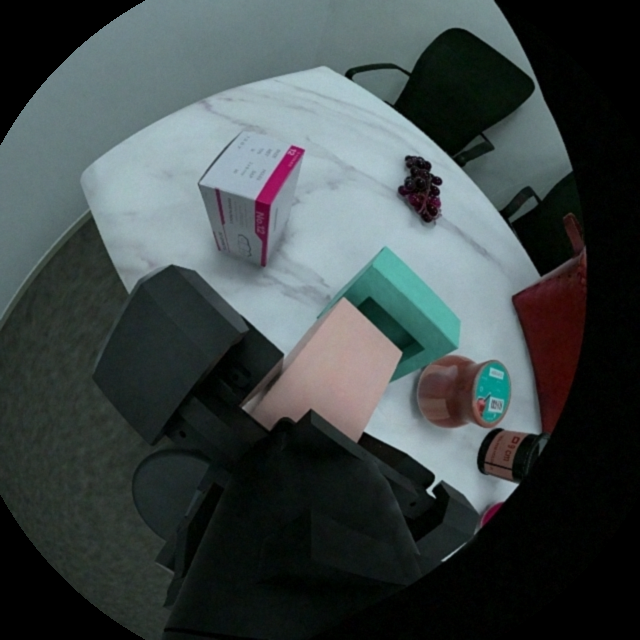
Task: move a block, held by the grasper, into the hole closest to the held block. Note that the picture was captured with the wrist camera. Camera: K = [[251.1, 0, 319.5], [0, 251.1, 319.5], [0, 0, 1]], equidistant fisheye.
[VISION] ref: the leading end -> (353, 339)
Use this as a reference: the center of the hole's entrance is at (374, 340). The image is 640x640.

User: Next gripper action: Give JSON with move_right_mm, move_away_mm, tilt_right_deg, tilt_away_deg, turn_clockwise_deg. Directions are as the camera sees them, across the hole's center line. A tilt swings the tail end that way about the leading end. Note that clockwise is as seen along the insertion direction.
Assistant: {"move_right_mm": 15.9, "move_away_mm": 1.6, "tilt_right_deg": 2, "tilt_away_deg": -7, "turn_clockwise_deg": -2}
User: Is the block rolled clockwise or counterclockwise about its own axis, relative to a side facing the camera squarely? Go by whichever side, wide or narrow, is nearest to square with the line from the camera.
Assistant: clockwise
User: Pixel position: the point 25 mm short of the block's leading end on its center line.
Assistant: (337, 362)
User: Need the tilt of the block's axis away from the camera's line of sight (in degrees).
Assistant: 54
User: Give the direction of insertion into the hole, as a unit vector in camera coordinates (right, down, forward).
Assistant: [0.46, -0.59, 0.67]
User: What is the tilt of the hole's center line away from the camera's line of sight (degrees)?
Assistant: 46
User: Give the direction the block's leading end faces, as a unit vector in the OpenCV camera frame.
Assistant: [0.52, -0.64, 0.57]
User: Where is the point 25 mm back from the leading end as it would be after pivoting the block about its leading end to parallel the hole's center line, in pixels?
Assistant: (340, 361)
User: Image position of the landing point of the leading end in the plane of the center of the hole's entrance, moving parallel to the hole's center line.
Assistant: (358, 330)
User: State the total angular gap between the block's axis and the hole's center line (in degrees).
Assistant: 7
